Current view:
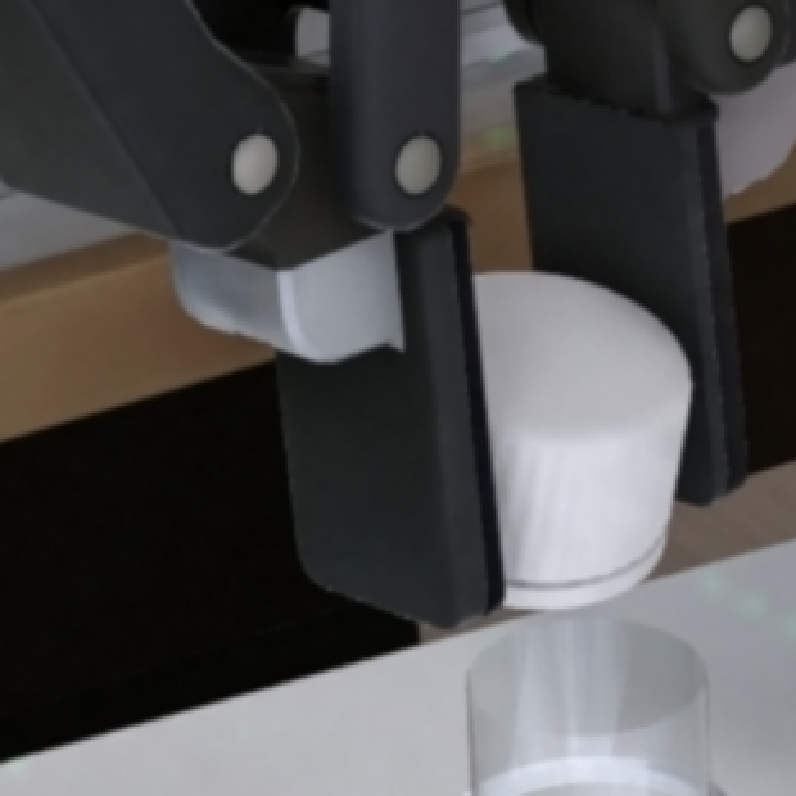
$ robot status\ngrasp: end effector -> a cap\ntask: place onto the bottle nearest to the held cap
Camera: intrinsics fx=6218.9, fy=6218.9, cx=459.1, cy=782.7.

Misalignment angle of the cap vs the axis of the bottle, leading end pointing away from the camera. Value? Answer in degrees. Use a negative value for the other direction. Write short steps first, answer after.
If it were straight, the cap would be seen about 62° from end-on
It's seen about 53° from end-on
Its top leans 62 - 53 = 9° toward the camera, so its leading end points away from the camera
=> 9

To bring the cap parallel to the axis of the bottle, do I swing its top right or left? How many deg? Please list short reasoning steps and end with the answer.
Leading end at (515, 515)
10 mm back along its center line: (531, 426)
If it were straight, that would be at (512, 416)
The difference has a component of 18.8 px right
At about 11.11 px/mm, that's 18.8 / 11.11 = 1.7 mm
Its top leans asin(1.7 / 10) = 10° that way, so its leading end points left
=> 10 deg left

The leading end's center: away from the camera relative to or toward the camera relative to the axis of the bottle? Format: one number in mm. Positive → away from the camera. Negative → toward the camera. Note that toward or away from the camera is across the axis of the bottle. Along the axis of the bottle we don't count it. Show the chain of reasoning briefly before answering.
Leading end at (515, 515), bottle at (585, 675)
Gap along the axis ≈ 15.1 mm
Pushed straight on, it lands at (521, 660)
Its miss has a component of 17.7 px away from the camera
Scale that way ≈ 5.27 px/mm
Offset = 17.7 / 5.27 = 3.4 mm
=> 3.4

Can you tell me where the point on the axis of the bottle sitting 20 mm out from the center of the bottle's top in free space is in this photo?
(579, 481)

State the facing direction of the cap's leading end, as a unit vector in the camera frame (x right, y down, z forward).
[-0.13, 0.76, 0.63]

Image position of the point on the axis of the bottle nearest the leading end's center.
(580, 529)
